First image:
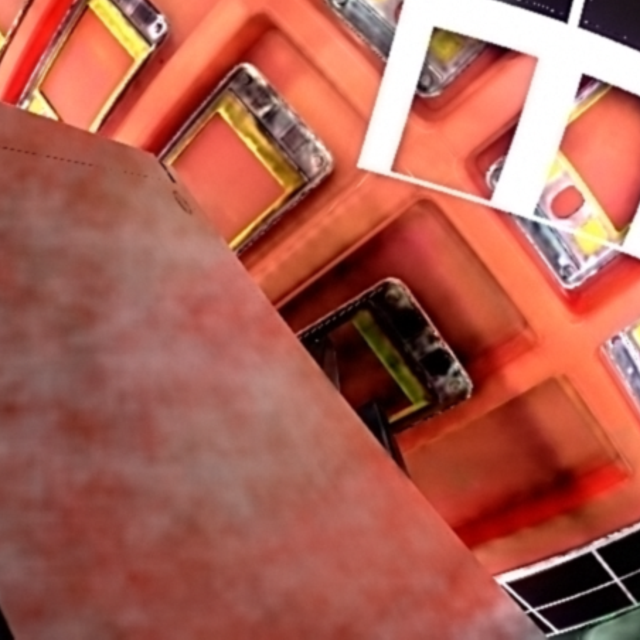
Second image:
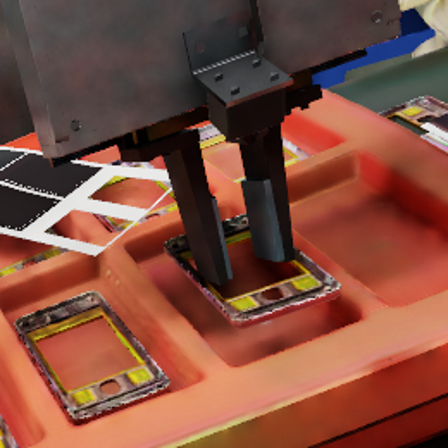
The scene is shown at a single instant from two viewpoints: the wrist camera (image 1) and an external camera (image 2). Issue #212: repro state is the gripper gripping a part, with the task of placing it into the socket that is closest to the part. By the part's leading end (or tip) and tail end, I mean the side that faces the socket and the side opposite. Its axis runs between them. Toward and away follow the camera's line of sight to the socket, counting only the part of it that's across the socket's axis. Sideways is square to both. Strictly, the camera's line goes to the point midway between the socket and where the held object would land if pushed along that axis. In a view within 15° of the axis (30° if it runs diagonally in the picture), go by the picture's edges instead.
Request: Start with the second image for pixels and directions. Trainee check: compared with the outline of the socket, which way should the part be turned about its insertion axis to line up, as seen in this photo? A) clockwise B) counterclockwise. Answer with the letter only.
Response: B

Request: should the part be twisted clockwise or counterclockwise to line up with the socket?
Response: counterclockwise

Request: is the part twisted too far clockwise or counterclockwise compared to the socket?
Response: clockwise

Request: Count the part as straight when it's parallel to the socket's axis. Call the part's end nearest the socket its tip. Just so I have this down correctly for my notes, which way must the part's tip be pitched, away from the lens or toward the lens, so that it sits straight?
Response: Away

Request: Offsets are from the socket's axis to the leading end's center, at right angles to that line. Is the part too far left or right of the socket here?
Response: right

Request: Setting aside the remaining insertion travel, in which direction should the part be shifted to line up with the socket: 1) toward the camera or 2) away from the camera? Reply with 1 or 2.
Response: 2

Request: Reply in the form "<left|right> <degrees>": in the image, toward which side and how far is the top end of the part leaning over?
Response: left 3
